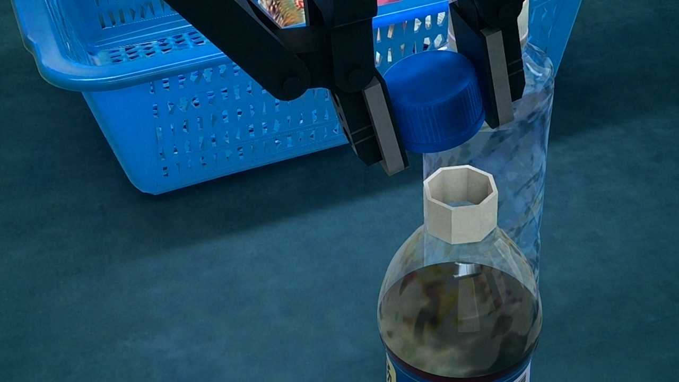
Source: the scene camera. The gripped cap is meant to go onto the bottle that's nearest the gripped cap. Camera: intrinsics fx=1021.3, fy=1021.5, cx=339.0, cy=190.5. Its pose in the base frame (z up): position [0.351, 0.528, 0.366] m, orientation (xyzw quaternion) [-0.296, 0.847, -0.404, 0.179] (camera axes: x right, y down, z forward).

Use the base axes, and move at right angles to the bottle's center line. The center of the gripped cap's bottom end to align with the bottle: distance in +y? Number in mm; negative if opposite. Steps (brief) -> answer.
Move right ≈ 7.5 mm, along [-0.81, -0.58, 0.00]
Move away from the camera ≈ 3.9 mm, along [0.58, -0.81, 0.00]
y: 7.5 × -0.58 + 3.9 × -0.81 = -7.5 mm
Final answer: -7.5

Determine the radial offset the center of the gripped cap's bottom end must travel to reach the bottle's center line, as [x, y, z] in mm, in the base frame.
[-3.9, -7.5, 0.0]

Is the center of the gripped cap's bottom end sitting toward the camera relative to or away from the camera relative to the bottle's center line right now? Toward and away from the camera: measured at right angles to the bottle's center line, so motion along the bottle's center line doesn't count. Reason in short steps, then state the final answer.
Bottom at (436, 122), bottle at (460, 186)
Gap along the axis ≈ 28.8 mm
Pushed straight on, it lands at (437, 194)
Its miss has a component of 7.1 px toward the camera
Scale that way ≈ 1.84 px/mm
Offset = 7.1 / 1.84 = 3.9 mm
Final answer: toward

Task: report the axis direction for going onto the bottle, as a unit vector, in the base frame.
[0.00, 0.00, -1.00]

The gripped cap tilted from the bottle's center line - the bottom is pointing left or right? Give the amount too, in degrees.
right, 10°

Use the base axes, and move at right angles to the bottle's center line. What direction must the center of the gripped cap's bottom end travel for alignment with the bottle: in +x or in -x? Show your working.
Move right ≈ 7.5 mm, along [-0.81, -0.58, 0.00]
Move away from the camera ≈ 3.9 mm, along [0.58, -0.81, 0.00]
x: 7.5 × -0.81 + 3.9 × 0.58 = -3.8 mm
Final answer: -x

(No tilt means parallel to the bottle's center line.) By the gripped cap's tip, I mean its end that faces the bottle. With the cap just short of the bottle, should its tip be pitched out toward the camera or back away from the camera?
Out toward the camera

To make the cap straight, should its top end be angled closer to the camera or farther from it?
It should be angled farther from the camera.

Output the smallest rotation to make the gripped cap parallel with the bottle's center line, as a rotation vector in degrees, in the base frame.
[9, -6, 0]

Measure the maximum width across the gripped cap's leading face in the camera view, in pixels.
97 px

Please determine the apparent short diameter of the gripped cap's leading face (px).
58 px

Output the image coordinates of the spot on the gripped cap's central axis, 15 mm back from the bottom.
(427, 83)

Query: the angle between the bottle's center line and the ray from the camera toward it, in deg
52°
